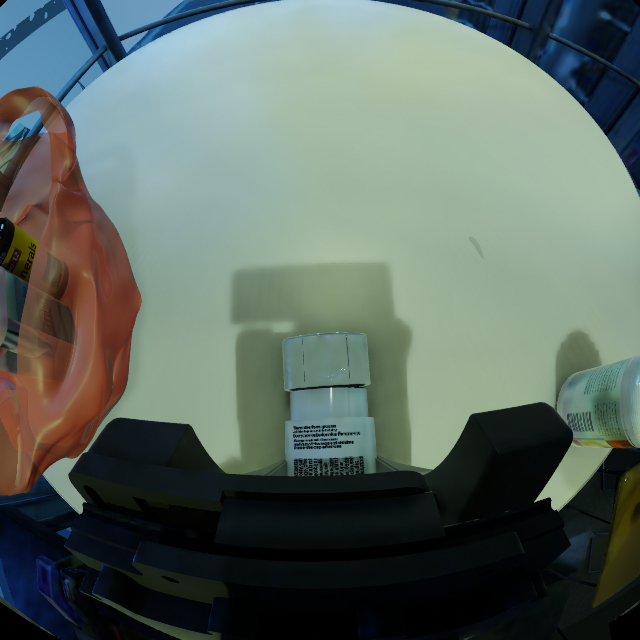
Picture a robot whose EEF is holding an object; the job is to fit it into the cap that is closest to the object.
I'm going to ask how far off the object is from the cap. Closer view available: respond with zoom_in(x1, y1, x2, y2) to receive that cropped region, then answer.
zoom_in(260, 340, 420, 500)
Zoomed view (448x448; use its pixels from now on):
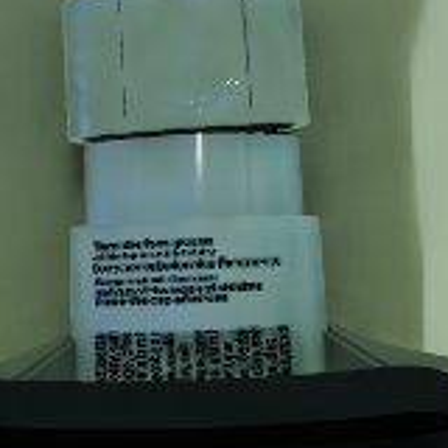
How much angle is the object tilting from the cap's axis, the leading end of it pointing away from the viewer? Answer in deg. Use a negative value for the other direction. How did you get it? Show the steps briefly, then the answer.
If it were straight, the object would be seen about 87° from end-on
It's seen about 78° from end-on
Its tail end leans 87 - 78 = 9° toward the viewer, so its leading end points away from the viewer
Final answer: 9
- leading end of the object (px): [192, 148]
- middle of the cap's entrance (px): [189, 133]
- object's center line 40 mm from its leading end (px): [201, 361]
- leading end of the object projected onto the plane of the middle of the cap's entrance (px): [191, 133]
